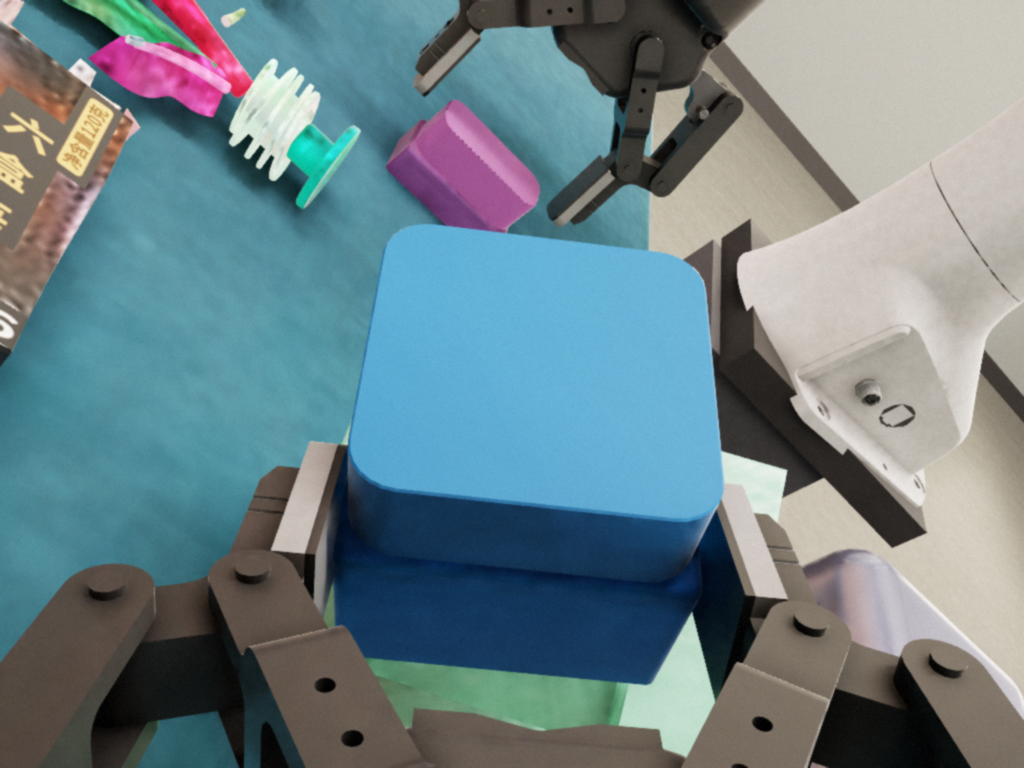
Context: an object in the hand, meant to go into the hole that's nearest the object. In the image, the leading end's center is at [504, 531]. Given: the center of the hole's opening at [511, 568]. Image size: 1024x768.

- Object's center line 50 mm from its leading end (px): [535, 391]
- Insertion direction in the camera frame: [-0.05, 0.46, 0.88]
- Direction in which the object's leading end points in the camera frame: [-0.12, 0.62, 0.77]
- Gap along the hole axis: 23 mm
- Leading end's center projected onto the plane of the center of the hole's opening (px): [500, 563]
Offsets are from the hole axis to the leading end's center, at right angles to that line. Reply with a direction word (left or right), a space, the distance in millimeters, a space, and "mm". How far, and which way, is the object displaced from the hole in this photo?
left 3 mm
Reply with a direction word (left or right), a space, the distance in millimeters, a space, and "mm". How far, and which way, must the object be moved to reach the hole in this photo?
right 3 mm
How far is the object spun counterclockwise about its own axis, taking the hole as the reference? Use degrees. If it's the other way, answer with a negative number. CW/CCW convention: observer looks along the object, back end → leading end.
13
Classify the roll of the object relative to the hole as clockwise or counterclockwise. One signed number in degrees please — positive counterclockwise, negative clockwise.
13
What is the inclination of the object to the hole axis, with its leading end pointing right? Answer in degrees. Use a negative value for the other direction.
-3
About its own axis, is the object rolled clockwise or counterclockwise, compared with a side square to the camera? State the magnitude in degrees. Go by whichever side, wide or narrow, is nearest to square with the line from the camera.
Counterclockwise, 7 degrees
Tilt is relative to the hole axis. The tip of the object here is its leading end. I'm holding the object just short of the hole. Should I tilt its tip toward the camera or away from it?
Away from the camera.
